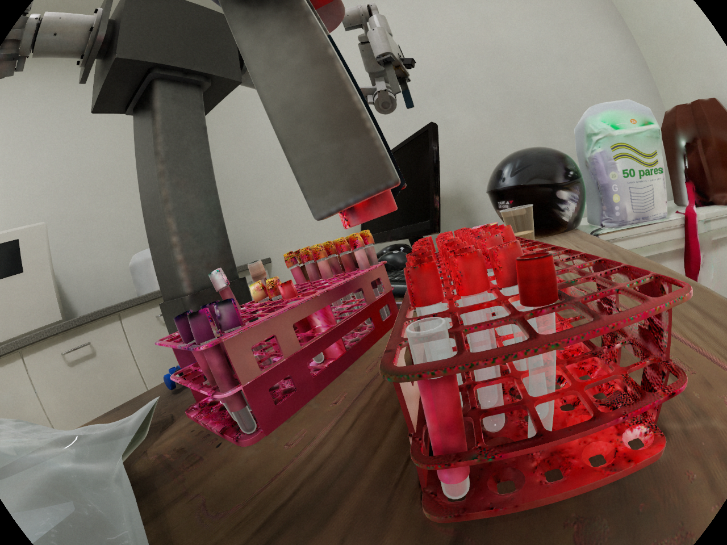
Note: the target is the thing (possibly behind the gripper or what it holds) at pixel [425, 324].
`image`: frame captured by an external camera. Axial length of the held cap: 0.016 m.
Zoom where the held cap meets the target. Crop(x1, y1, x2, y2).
crop(260, 170, 480, 390)
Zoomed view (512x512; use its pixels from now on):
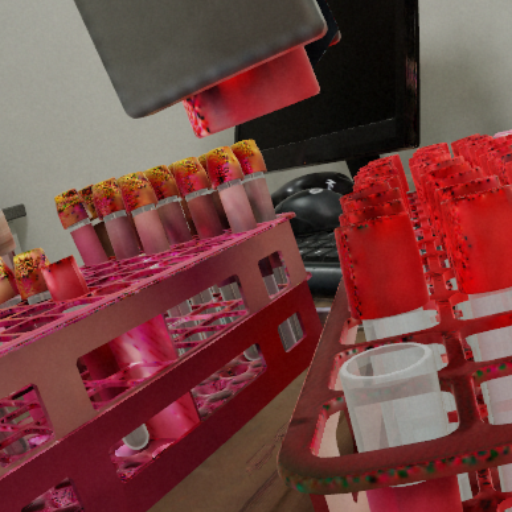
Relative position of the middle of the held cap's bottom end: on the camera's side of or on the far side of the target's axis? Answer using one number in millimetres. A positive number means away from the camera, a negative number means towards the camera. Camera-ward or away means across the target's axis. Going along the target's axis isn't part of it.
-1.9
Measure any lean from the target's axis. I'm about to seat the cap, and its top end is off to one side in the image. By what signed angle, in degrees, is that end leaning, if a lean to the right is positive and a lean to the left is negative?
-6°
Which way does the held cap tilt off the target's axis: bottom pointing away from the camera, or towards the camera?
away
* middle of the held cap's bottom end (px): (259, 115)
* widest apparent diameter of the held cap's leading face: 133 px
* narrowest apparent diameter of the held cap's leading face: 3 px
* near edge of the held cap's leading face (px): (256, 117)
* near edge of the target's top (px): (391, 376)
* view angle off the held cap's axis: 89°
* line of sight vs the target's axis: 70°
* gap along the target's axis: 30.9 mm
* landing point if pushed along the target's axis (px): (327, 379)
